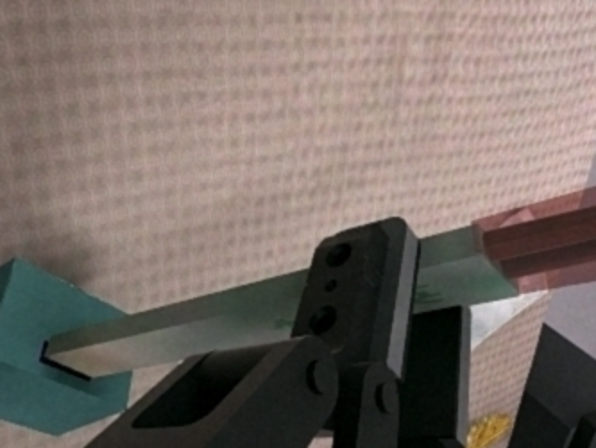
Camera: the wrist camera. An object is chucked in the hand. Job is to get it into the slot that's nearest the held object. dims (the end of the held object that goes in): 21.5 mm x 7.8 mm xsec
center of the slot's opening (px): [67, 361]
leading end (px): [72, 356]
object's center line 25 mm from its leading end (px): [116, 347]
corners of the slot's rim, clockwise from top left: [44, 339], [94, 360], [89, 382], [38, 362]
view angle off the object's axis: 34.3°
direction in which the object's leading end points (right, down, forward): [-0.79, 0.28, 0.54]
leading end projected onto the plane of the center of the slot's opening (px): [68, 359]
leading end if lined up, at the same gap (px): [72, 359]
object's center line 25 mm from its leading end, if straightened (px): [119, 335]
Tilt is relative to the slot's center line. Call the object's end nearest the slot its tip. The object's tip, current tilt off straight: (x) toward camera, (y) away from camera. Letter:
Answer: y
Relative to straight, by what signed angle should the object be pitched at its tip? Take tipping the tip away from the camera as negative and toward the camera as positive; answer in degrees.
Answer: +6.9°
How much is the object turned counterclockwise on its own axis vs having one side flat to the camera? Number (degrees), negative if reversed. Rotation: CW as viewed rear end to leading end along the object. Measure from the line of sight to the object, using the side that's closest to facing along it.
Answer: -31.4
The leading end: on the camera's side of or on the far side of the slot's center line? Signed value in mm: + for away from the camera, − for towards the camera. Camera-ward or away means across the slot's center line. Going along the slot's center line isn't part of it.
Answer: 0.6
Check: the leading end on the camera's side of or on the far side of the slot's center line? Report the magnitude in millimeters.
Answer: 0.6 mm to the far side
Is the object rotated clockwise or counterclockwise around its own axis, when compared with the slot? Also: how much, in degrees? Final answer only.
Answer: 1.1° clockwise
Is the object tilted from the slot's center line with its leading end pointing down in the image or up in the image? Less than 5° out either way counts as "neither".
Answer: up
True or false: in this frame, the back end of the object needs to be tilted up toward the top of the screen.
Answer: True
